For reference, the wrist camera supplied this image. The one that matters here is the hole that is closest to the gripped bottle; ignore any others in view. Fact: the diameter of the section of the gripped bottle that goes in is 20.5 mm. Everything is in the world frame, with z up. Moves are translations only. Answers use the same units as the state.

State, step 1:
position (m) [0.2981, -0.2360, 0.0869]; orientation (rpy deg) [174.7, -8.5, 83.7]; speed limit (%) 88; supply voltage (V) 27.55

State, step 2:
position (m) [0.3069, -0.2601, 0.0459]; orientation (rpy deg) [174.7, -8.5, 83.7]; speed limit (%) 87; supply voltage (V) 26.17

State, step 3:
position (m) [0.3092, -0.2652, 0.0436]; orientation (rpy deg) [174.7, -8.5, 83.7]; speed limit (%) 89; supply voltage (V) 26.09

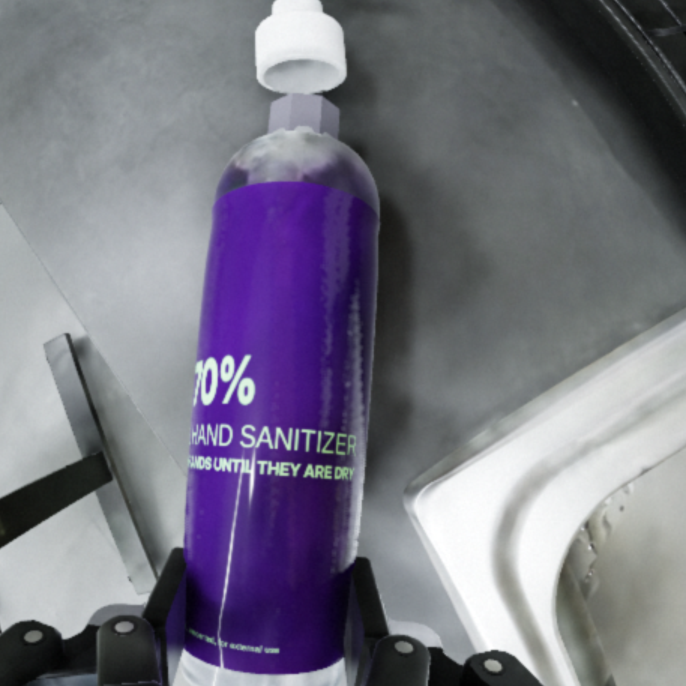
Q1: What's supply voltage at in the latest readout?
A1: 26.09 V
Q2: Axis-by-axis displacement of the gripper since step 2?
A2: [0.0023, -0.0051, -0.0023]
